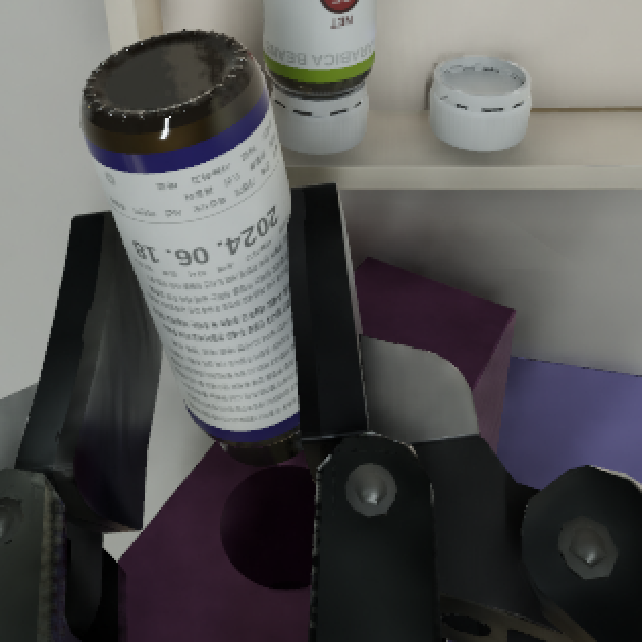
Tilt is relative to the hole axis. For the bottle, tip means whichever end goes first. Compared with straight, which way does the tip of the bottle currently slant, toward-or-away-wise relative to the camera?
Away from the camera
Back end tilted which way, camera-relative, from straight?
Toward the camera.
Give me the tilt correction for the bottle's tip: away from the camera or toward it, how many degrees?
Toward the camera, 4°
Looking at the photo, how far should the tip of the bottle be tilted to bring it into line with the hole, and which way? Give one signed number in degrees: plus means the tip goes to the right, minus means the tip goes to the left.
-8°
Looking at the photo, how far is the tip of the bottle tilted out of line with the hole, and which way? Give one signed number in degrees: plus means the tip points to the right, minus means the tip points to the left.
8°
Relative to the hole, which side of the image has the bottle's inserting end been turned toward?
Right
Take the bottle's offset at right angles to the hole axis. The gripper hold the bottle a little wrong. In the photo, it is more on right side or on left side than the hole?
Left side
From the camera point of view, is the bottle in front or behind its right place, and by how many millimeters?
In front, 1.0 mm
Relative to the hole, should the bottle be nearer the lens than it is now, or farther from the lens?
Farther
